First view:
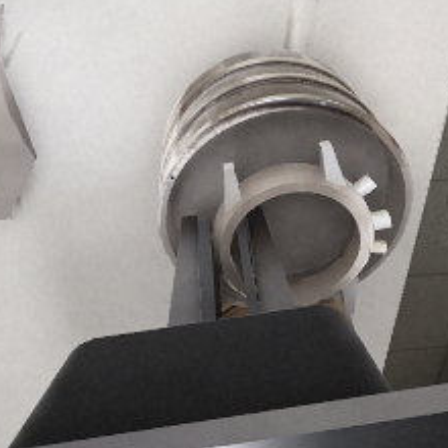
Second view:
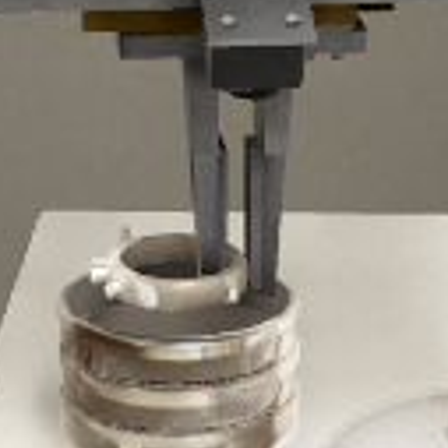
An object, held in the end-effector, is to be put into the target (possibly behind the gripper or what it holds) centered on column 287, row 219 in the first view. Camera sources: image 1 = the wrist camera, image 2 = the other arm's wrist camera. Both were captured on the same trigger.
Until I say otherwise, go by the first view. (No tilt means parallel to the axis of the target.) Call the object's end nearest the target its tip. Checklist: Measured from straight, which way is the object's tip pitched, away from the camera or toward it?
The tip is pitched 3.3° away from the camera.

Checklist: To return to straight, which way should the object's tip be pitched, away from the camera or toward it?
The tip should be pitched 3.3° toward the camera.
